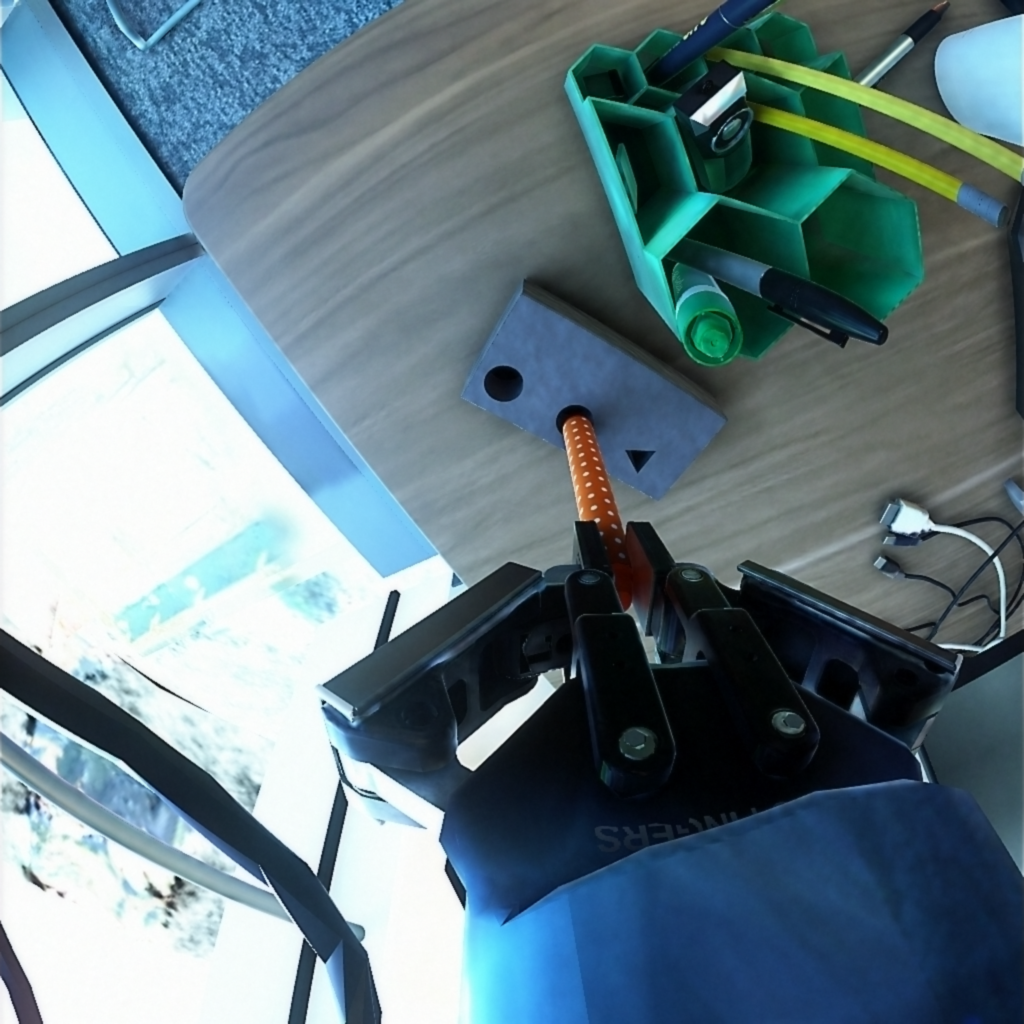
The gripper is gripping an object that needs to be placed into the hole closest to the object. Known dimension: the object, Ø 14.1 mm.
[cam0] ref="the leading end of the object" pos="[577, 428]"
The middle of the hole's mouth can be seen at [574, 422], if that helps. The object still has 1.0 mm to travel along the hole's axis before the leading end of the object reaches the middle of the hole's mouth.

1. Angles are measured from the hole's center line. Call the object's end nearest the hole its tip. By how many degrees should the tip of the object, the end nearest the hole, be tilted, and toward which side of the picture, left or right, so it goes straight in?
3° to the right
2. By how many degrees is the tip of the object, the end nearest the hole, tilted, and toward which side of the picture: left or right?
3° to the left
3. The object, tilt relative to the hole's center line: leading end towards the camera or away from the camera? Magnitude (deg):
1° away
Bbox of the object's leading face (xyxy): [562, 414, 591, 440]
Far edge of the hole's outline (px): [577, 438]
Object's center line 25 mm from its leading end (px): [583, 453]
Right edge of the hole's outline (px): [593, 419]
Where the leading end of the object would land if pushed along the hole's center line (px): [577, 427]
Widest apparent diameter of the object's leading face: 29 px
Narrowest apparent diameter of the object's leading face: 26 px
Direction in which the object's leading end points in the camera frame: [-0.01, -0.58, 0.82]
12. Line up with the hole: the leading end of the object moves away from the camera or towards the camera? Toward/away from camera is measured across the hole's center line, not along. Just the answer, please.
Towards
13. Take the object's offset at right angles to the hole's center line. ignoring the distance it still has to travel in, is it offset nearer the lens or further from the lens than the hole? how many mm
further from the lens, 2.8 mm
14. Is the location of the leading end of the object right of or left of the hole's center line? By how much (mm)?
0.7 mm right
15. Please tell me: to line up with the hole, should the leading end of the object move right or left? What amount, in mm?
0.7 mm left
